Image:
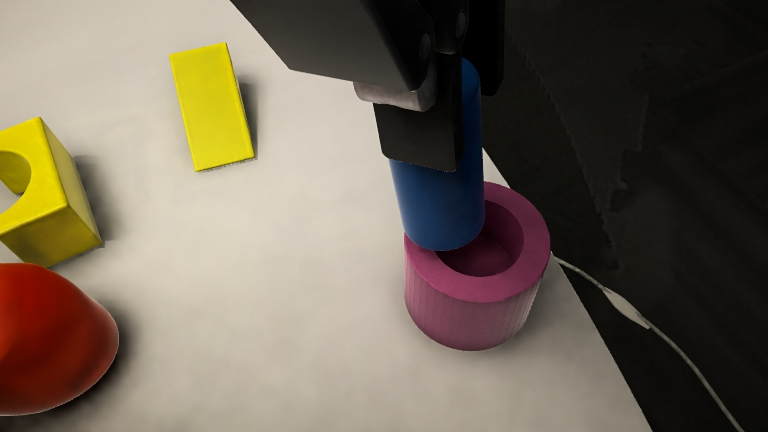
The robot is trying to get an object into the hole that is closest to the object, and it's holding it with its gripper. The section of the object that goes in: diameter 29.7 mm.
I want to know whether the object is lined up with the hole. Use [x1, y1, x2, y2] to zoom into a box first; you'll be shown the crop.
[260, 90, 580, 410]
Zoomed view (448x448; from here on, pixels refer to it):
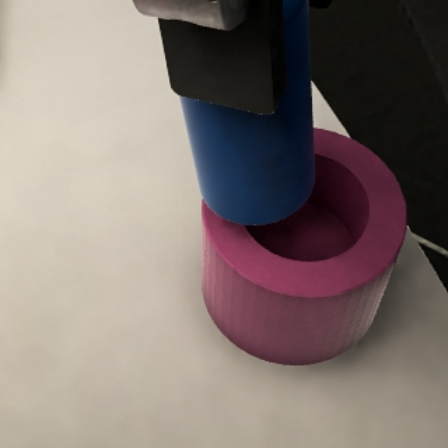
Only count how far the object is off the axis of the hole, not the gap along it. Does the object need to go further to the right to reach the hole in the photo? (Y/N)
Y
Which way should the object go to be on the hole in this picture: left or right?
right
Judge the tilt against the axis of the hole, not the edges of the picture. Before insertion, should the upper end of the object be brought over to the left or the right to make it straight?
right
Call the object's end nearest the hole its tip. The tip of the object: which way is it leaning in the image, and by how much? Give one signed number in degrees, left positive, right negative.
-8°
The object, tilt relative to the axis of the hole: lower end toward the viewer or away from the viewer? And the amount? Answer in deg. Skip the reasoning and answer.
Toward, 2 degrees
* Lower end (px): (256, 179)
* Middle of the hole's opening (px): (304, 204)
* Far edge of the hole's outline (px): (310, 153)
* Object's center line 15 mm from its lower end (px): (252, 140)
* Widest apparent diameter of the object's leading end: 116 px
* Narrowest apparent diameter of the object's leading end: 90 px
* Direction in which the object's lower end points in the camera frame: [0.15, 0.63, 0.77]
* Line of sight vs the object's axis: 39 degrees
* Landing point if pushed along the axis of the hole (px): (255, 196)
